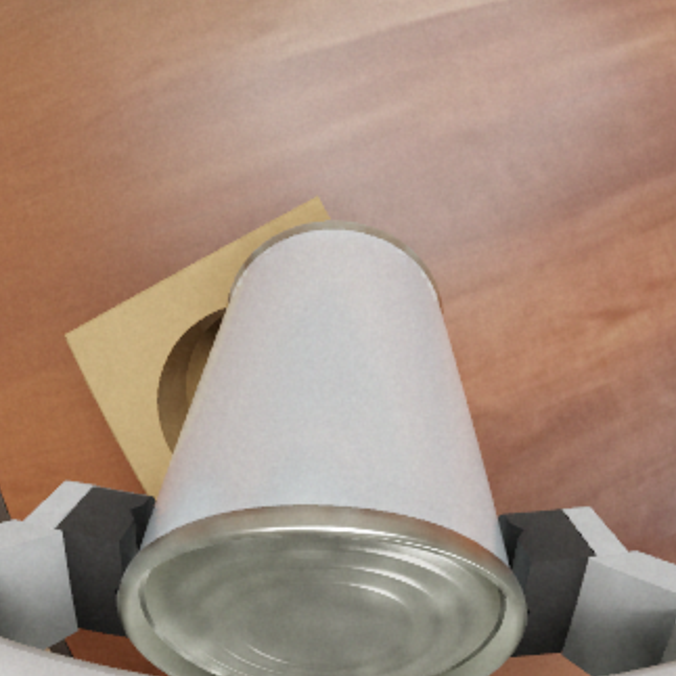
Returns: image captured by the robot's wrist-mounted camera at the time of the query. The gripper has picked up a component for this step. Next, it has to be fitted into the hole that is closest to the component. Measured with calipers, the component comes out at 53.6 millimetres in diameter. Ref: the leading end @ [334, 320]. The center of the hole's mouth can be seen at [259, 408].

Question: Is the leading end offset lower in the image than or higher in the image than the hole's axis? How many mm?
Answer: higher, 25.1 mm
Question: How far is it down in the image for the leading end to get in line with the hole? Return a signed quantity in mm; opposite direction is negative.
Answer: 25.1
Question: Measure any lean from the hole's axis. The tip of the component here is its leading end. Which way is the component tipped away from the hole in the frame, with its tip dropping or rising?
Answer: rising
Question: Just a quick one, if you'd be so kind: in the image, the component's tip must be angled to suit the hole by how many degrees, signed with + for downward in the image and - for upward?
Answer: +27°
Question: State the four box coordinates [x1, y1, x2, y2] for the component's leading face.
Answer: [227, 219, 441, 405]
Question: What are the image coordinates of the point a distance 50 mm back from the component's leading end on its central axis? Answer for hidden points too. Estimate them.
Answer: [328, 459]
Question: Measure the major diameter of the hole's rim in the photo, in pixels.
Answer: 212 px
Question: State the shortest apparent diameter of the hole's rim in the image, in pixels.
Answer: 200 px
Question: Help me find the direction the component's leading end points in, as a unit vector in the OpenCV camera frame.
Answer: [0.02, -0.34, 0.94]
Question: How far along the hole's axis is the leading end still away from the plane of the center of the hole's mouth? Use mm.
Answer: Hard to tell when looking along the axis: roughly 8 to 25 mm. A side view would settle it.
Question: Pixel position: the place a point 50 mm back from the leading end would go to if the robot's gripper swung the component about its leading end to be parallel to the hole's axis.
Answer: [328, 336]
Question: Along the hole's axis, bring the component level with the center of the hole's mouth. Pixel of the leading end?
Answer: [335, 318]
